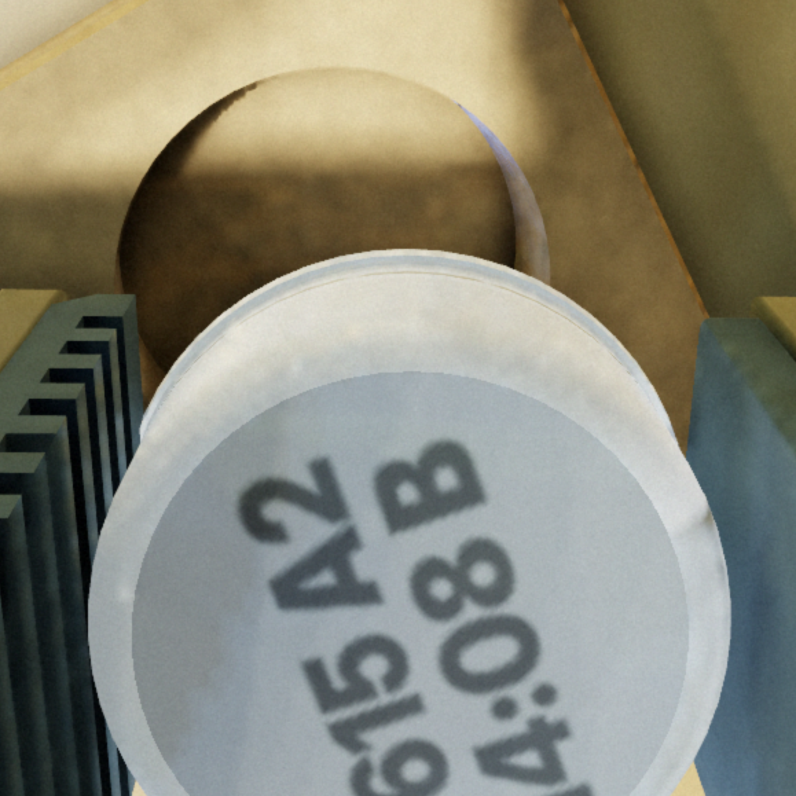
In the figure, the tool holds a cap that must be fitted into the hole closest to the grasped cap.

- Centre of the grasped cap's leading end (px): [405, 528]
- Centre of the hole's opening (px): [337, 294]
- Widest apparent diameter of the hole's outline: 438 px
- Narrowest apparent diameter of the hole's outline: 424 px
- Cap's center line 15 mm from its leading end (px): [408, 612]
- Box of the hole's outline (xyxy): [115, 66, 550, 494]
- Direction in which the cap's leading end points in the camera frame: [-0.02, -0.26, 0.97]
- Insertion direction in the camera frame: [-0.16, -0.40, 0.90]
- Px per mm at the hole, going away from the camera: 13.0
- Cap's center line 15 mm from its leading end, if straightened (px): [453, 656]
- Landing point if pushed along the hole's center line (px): [346, 370]

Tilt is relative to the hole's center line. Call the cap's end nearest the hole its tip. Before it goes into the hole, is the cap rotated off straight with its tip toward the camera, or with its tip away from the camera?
It's rotated with its tip away from the camera.

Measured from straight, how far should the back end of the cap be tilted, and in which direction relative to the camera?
11°, away from the camera

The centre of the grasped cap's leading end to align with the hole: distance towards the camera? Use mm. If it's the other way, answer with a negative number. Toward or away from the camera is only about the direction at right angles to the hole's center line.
5.9

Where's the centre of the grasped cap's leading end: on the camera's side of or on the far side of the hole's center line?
Far side

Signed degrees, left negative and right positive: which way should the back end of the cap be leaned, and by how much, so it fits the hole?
+5°

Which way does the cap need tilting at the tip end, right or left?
Left
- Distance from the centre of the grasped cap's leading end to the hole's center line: 6.1 mm
